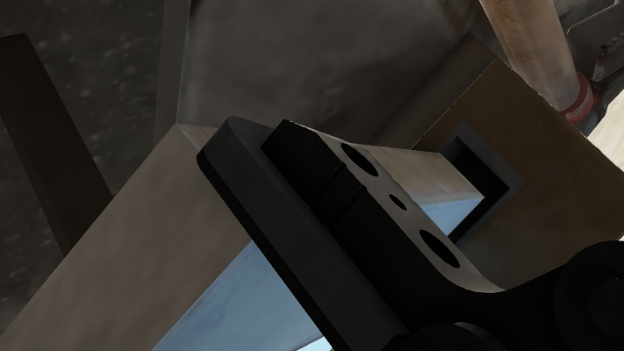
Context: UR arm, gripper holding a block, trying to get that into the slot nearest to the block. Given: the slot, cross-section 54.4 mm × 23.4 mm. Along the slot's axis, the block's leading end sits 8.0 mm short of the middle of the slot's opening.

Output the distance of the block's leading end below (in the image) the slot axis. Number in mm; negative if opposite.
2.3

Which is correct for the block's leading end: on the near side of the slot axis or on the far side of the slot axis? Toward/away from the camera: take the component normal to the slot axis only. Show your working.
Leading end at (407, 232), slot at (424, 221)
Gap along the axis ≈ 8.0 mm
Pushed straight in, it lands at (414, 231)
Its miss has a component of 11.3 px to the far side
Scale that way ≈ 2.99 px/mm
Offset = 11.3 / 2.99 = 3.8 mm
Final answer: far side

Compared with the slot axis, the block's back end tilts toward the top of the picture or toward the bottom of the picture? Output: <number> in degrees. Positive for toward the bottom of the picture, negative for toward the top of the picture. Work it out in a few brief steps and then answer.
Leading end at (407, 232)
50 mm back along its center line: (350, 246)
If it were straight, that would be at (350, 244)
The difference has a component of 1.7 px toward the bottom of the picture
At about 4.04 px/mm, that's 1.7 / 4.04 = 0.4 mm
Its back end leans asin(0.4 / 50) = 0° that way
Final answer: 0

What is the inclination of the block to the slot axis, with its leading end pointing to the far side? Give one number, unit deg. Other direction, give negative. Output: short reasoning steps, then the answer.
Leading end at (407, 232)
50 mm back along its center line: (350, 246)
If it were straight, that would be at (350, 244)
The difference has a component of 0.4 px to the far side
At about 3.71 px/mm, that's 0.4 / 3.71 = 0.1 mm
Its back end leans asin(0.1 / 50) = 0° that way
Final answer: 0
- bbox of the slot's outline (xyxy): [344, 136, 509, 307]
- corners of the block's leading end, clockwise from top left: (440, 153), (485, 197), (374, 311), (334, 266)
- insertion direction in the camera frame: [0.34, 0.10, 0.94]
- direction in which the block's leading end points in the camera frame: [0.34, 0.09, 0.94]
